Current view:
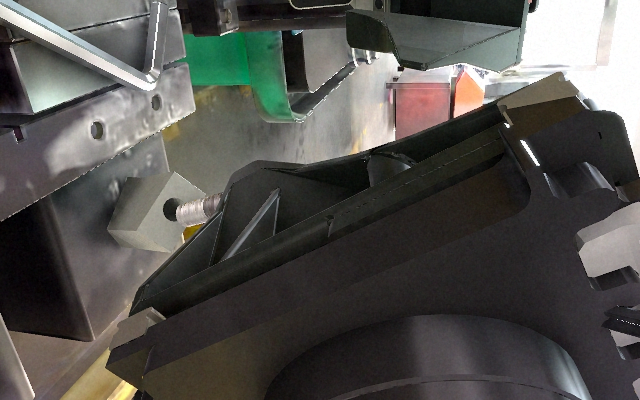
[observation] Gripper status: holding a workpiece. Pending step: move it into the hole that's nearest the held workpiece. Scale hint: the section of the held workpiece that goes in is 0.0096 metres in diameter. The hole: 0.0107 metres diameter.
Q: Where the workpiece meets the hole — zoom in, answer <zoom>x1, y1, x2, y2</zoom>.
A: <zoom>130, 180, 240, 290</zoom>
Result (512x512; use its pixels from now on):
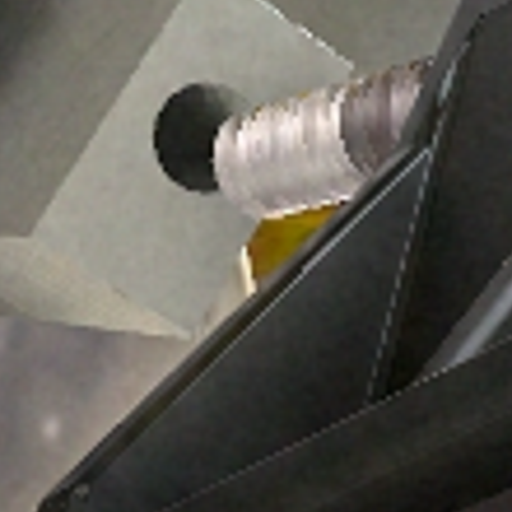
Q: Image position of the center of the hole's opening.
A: (207, 137)
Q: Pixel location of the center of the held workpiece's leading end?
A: (252, 165)
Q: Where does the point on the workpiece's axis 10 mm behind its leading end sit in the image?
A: (326, 145)
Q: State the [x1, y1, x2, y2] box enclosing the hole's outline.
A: [153, 82, 260, 193]
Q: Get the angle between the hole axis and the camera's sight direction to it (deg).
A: 22.2
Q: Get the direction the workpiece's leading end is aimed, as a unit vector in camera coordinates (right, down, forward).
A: [-0.79, 0.19, 0.58]
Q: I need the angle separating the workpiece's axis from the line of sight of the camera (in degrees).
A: 39.2
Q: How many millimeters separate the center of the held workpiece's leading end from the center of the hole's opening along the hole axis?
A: 21.0 mm
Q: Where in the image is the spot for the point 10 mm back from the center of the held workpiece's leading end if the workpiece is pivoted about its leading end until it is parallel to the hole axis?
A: (300, 164)
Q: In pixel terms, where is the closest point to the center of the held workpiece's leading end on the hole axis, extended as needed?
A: (301, 133)
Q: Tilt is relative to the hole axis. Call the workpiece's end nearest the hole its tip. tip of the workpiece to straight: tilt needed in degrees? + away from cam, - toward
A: +15.3°
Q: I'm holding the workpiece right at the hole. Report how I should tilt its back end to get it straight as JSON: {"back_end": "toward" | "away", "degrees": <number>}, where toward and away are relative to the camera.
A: {"back_end": "toward", "degrees": 15.3}
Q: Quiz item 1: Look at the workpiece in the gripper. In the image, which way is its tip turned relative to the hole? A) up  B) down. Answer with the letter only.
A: B
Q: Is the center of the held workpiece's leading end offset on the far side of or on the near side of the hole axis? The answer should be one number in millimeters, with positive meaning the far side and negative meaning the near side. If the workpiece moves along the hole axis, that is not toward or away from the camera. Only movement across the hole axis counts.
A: -4.7
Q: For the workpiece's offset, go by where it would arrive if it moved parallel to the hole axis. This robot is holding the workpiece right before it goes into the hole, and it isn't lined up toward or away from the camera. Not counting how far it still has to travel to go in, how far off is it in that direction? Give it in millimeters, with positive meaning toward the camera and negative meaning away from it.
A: +4.7 mm
